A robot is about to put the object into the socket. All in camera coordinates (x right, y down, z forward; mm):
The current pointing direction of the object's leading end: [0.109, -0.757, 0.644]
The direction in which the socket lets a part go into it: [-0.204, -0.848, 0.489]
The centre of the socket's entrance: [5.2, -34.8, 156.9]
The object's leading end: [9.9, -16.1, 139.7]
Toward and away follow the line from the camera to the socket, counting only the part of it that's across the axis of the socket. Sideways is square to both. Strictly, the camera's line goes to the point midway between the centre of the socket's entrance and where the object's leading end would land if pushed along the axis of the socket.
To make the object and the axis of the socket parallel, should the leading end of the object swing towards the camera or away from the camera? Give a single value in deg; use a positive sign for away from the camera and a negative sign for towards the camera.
-15

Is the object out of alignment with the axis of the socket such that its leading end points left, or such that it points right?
Right

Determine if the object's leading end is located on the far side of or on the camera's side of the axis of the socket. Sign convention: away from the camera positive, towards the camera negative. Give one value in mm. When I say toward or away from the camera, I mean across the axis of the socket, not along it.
-6
